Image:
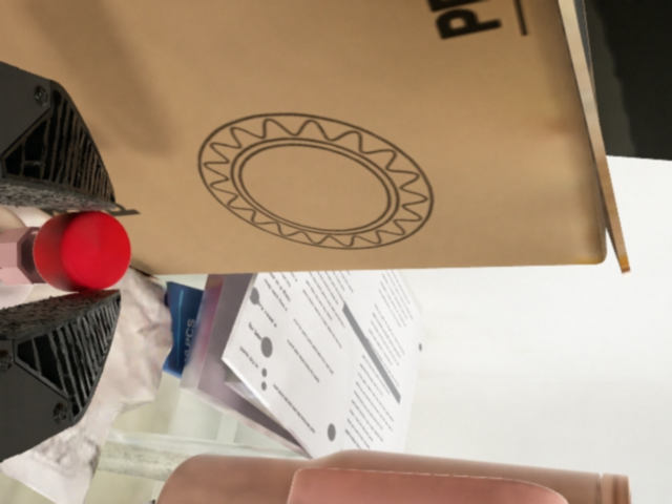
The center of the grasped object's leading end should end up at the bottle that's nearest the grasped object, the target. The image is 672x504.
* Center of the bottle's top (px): (42, 255)
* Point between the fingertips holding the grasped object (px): (104, 249)
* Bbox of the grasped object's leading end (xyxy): [31, 213, 103, 291]
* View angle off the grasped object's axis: 32°
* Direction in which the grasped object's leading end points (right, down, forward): [-0.82, 0.05, 0.57]
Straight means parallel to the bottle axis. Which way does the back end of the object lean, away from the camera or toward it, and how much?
Toward the camera, 10 degrees.
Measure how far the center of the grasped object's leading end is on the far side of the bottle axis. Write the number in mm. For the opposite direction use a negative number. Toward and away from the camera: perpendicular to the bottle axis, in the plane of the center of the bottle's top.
+0.3
